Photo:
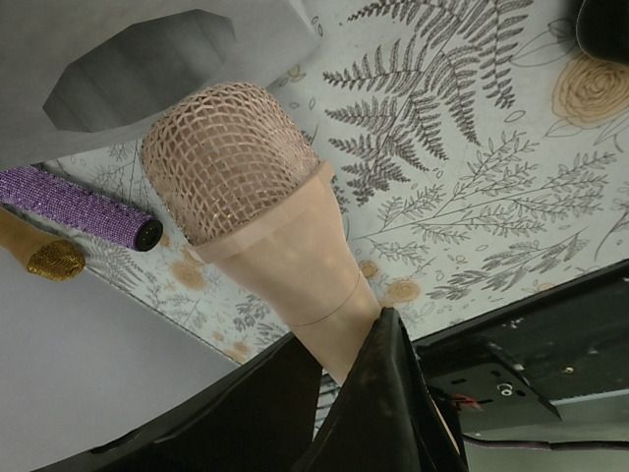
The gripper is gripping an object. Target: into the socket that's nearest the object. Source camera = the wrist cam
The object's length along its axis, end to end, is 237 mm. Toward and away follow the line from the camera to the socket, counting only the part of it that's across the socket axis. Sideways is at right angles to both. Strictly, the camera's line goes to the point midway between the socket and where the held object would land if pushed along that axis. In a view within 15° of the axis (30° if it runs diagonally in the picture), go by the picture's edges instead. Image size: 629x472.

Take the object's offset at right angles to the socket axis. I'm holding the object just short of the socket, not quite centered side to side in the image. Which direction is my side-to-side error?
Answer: Rightward.
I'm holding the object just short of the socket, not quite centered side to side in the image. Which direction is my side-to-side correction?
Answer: Leftward.
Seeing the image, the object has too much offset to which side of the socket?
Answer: The right
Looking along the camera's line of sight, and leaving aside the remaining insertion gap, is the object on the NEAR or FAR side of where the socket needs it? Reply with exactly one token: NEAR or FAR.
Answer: NEAR
